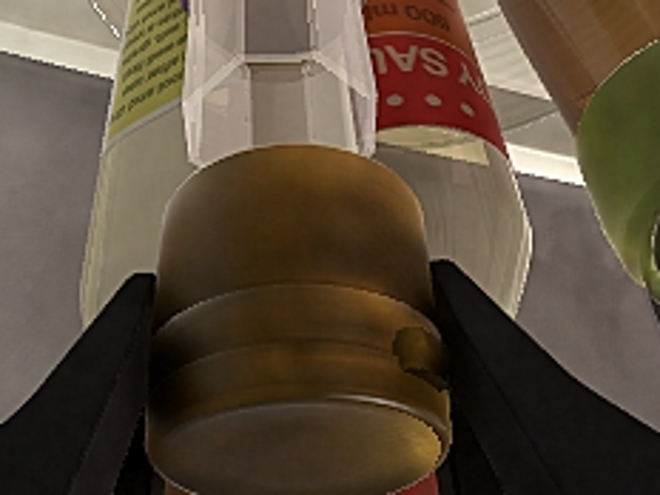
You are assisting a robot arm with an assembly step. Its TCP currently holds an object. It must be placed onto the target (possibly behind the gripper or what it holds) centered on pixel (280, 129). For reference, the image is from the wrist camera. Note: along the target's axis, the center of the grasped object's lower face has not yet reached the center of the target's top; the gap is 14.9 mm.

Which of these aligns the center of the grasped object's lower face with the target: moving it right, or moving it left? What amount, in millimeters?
1 mm left
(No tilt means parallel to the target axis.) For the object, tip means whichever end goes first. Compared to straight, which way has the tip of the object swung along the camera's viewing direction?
Toward the camera
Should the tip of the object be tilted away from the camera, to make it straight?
Yes
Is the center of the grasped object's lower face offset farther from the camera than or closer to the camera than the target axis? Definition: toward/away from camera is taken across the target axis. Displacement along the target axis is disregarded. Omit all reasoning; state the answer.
farther
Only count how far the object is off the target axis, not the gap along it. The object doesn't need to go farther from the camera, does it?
No, it doesn't.
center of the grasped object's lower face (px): [292, 229]
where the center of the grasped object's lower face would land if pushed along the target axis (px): [288, 151]
